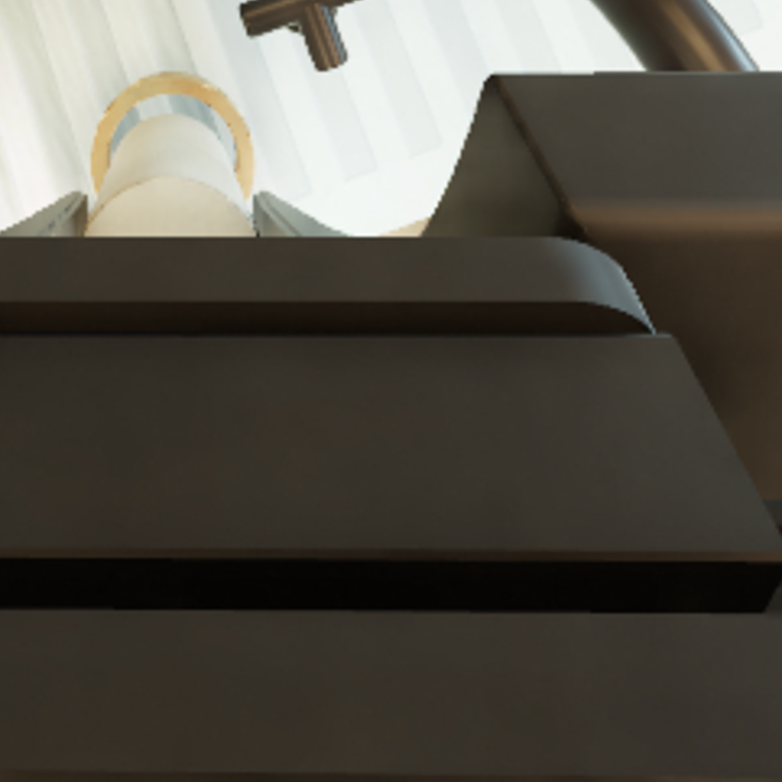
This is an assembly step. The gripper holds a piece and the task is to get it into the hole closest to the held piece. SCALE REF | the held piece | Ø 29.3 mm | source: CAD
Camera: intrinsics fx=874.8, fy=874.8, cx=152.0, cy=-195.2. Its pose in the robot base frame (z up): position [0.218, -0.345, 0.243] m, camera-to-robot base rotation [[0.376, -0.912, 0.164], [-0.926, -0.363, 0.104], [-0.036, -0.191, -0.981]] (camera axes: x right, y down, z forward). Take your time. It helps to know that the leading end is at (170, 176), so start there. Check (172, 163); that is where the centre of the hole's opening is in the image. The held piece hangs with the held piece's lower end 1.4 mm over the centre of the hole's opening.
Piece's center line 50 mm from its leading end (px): (170, 224)
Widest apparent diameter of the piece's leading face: 129 px
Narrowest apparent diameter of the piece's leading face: 120 px
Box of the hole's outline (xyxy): [107, 94, 238, 233]
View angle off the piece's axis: 9°
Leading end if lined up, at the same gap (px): (172, 164)
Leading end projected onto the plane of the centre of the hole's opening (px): (170, 175)
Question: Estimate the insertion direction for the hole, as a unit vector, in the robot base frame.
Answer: [0.00, 0.00, -1.00]
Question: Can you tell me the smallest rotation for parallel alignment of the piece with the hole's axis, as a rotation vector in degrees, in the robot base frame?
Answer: [0, -3, 0]
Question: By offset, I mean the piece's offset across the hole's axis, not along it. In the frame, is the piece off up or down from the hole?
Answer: down
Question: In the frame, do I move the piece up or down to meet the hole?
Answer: up
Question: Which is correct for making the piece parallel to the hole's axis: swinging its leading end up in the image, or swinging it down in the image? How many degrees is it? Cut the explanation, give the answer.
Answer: Up, 3°
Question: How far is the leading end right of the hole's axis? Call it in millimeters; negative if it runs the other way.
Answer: -0.5
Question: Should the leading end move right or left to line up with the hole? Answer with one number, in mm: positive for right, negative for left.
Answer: 0.5
